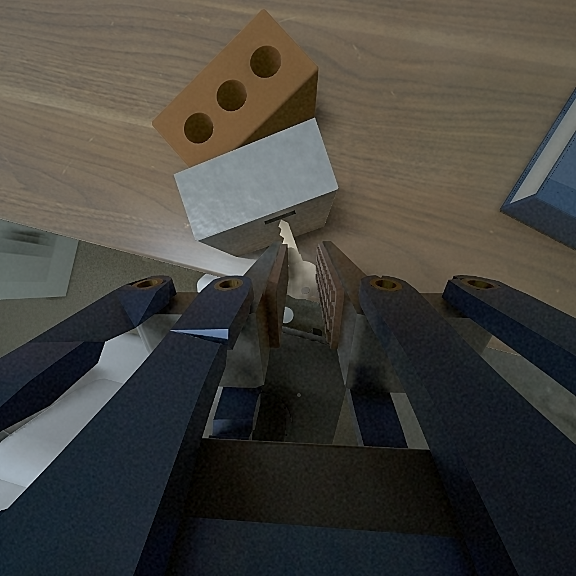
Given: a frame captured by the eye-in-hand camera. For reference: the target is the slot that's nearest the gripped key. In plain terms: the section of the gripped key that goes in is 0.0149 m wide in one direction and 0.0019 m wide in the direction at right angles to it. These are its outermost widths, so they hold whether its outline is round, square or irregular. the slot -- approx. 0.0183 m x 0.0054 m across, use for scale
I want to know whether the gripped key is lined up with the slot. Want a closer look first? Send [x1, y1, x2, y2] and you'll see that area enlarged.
[240, 190, 380, 330]
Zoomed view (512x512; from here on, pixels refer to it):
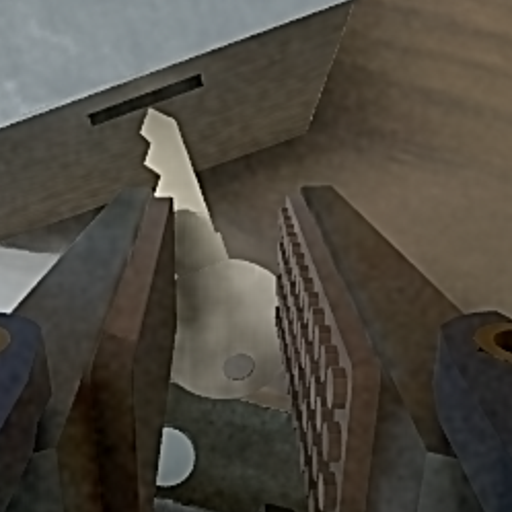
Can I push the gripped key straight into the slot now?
Yes. It's lined up and straight, so slide it straight in.
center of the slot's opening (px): [145, 100]
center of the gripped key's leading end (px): [151, 109]
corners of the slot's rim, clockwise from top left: [85, 115], [202, 72], [203, 86], [92, 126]
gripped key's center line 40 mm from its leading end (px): [234, 360]
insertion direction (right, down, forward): [-0.32, -0.95, 0.01]
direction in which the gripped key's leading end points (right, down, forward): [-0.32, -0.95, -0.02]
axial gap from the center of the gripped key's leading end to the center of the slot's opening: 2 mm
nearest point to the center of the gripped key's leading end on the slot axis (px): [148, 110]
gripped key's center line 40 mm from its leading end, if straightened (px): [234, 360]
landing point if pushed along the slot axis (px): [147, 99]
